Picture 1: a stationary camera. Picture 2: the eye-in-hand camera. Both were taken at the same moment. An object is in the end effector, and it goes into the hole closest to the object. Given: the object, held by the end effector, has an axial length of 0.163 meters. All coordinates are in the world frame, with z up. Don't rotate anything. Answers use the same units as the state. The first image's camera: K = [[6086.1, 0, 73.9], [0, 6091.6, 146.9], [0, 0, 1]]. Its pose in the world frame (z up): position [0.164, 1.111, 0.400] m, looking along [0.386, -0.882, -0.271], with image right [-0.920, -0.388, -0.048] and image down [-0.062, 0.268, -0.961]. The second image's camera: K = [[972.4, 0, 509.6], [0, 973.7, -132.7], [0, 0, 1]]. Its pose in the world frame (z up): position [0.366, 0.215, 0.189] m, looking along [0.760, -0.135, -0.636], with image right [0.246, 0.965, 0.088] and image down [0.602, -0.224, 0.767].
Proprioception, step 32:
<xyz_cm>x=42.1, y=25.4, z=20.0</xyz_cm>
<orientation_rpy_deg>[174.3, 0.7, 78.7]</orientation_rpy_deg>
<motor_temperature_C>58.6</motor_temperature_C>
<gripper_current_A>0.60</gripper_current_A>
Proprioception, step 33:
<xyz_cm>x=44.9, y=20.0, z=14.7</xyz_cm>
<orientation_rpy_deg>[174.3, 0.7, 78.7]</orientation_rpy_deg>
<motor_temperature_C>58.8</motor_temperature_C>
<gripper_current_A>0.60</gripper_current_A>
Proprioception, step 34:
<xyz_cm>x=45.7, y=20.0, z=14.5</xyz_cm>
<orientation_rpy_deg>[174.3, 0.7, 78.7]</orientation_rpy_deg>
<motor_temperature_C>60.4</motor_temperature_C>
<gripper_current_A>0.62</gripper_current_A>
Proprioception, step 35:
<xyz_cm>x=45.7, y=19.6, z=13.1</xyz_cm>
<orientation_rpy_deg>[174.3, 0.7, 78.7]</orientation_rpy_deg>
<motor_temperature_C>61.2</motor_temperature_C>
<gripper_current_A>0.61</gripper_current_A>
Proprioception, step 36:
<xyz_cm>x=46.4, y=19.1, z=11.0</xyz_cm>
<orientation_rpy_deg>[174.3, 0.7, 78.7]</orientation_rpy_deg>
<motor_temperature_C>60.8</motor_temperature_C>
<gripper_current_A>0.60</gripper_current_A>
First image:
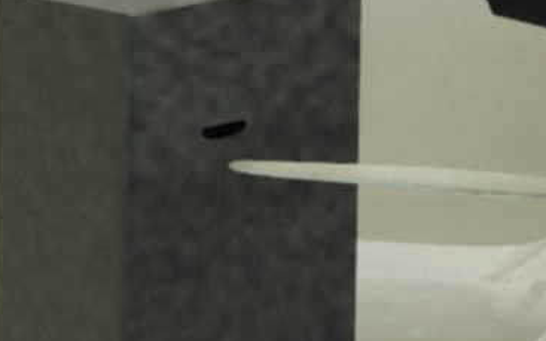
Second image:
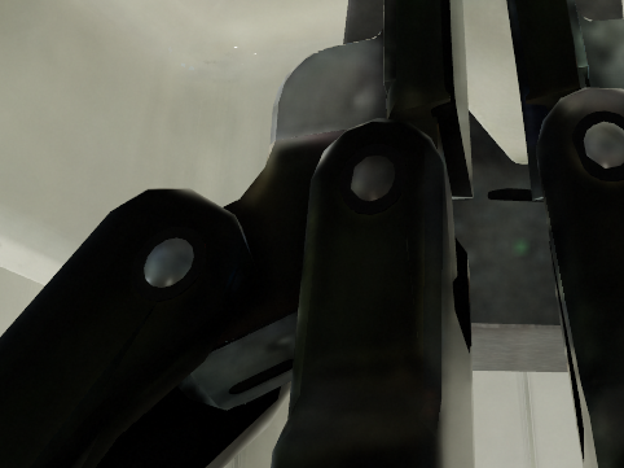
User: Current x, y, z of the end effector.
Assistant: x=46.4, y=19.1, z=11.0

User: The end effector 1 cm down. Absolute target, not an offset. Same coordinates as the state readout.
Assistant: x=46.4, y=19.1, z=10.0
